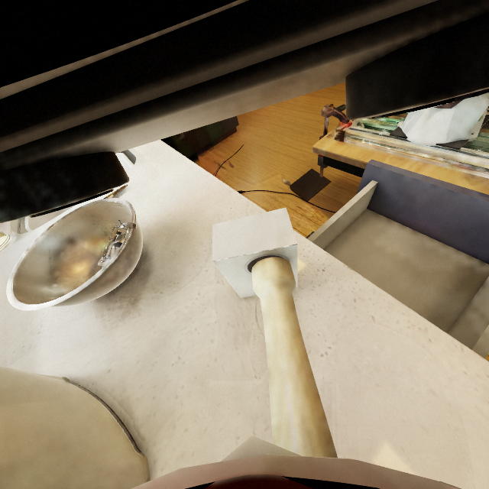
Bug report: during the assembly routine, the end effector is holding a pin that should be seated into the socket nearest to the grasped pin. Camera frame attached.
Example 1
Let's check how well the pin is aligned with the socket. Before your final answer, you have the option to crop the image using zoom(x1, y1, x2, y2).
zoom(130, 150, 420, 440)
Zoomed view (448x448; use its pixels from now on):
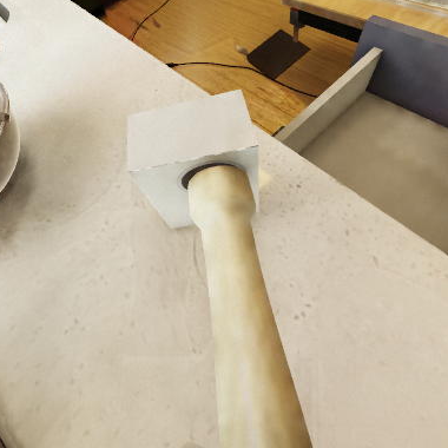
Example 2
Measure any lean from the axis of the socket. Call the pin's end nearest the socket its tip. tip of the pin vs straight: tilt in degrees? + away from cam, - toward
+5°
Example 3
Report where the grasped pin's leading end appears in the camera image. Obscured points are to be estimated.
(218, 181)
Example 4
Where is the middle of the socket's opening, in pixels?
(211, 179)
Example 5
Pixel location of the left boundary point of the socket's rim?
(181, 184)
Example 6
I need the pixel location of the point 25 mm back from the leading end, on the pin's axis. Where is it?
(224, 218)
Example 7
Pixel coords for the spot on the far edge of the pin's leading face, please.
(220, 196)
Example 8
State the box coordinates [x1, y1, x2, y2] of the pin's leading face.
[188, 163, 247, 197]
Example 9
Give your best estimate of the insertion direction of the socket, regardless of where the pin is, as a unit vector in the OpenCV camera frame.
[-0.09, -0.81, 0.58]
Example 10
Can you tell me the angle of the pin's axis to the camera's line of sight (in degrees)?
58
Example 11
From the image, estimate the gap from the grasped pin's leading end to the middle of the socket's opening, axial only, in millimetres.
3.7
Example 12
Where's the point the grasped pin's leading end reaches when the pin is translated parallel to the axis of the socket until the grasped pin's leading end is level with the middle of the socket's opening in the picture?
(217, 176)
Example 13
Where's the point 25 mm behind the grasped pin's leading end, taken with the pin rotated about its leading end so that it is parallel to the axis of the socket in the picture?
(225, 219)
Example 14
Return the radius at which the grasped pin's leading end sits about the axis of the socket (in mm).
4.4
